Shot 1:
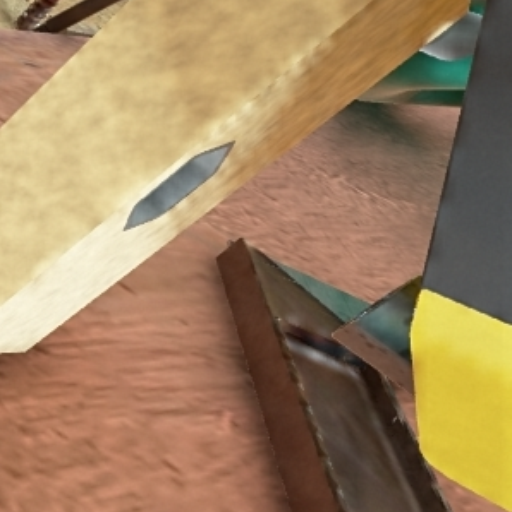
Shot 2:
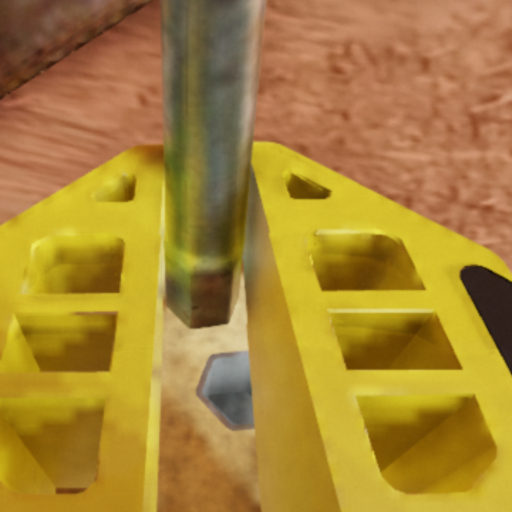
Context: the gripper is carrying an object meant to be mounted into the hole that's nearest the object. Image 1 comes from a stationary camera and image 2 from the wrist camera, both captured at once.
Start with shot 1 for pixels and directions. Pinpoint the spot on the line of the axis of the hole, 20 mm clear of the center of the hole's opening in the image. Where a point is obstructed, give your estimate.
(300, 286)
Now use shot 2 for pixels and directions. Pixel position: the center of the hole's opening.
(244, 388)
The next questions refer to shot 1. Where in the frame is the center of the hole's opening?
(176, 188)
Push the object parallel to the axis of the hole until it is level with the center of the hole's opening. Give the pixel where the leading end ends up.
(210, 180)
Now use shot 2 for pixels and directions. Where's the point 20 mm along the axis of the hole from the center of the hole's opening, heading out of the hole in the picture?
(260, 326)
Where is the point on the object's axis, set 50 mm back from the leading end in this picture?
(211, 44)
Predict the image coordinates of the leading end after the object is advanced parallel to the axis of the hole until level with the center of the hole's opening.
(188, 384)
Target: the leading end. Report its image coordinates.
(202, 300)
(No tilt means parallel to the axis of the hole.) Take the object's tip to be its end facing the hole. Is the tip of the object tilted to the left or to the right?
The tip is tilted to the right.
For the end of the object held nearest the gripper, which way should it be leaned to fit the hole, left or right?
right
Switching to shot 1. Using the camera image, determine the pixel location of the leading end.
(373, 305)
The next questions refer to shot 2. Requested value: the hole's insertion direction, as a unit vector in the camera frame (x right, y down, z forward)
[-0.04, 0.71, 0.70]
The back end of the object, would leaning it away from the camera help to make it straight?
Yes
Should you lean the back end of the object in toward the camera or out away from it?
away
